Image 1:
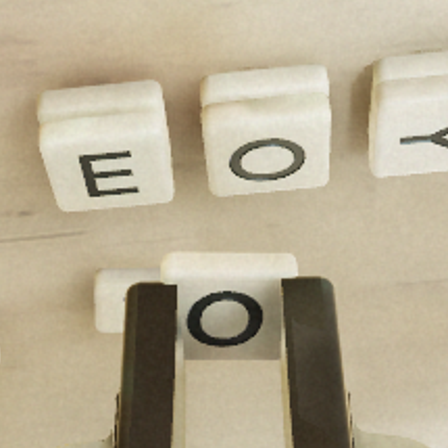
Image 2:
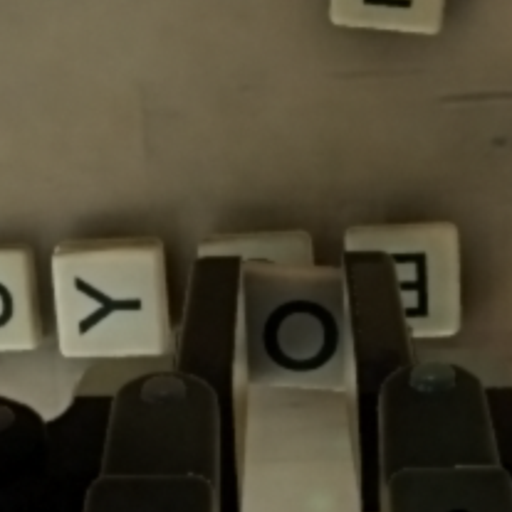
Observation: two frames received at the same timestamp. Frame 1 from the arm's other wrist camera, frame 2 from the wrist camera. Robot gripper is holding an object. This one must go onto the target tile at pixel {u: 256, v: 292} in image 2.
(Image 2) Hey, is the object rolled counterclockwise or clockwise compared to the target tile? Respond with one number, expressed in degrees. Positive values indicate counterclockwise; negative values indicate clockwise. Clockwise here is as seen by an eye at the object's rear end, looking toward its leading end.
-8
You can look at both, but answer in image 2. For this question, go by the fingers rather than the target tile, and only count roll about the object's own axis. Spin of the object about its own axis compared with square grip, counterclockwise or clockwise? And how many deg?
6° clockwise
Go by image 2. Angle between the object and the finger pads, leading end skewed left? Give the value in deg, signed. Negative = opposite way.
-2
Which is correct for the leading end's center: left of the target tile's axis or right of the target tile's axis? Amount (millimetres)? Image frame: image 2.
8 mm right
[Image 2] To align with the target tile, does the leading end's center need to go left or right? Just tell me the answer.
left
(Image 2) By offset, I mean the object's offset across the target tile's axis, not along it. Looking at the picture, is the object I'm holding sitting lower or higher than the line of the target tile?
higher
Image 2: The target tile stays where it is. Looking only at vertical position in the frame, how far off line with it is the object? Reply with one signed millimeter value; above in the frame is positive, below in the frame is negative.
+1 mm
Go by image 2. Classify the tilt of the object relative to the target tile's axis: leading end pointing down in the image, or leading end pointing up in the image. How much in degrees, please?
14° up
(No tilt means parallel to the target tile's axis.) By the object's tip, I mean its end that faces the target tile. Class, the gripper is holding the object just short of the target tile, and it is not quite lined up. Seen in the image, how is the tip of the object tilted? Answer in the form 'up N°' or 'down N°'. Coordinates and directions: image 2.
up 14°
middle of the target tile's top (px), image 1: [268, 159]
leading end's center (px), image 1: [224, 298]
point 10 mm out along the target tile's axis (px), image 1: [273, 214]
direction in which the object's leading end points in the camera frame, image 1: [-0.01, -0.76, 0.64]
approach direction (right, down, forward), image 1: [-0.04, -0.89, 0.45]
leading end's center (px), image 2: [299, 320]
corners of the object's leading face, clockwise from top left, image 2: [239, 258], [369, 269], [357, 379], [233, 370]
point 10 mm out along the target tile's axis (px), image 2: [251, 306]
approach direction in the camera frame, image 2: [0.05, -0.14, 0.99]
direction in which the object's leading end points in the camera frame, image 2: [0.03, -0.37, 0.93]
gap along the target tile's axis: 23 mm
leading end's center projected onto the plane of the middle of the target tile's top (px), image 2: [305, 286]
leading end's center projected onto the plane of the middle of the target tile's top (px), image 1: [214, 166]
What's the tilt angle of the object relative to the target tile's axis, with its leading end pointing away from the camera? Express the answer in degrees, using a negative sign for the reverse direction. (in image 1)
14
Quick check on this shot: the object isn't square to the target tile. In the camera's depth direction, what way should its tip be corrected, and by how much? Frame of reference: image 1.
Toward the camera, 14°
